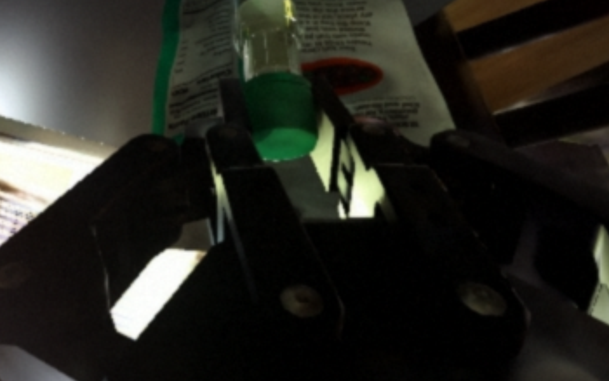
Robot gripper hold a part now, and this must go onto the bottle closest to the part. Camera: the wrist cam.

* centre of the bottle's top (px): (273, 81)
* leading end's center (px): (274, 92)
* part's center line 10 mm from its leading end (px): (277, 118)
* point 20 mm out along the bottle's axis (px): (279, 130)
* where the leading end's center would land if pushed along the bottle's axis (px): (272, 70)
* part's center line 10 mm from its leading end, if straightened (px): (277, 118)
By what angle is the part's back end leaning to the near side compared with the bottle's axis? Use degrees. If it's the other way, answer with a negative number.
0
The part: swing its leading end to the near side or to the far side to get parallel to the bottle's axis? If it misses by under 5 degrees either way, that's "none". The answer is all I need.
none
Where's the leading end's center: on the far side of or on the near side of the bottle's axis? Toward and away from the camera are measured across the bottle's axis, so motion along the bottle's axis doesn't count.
near side
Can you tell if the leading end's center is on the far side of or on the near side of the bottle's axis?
near side
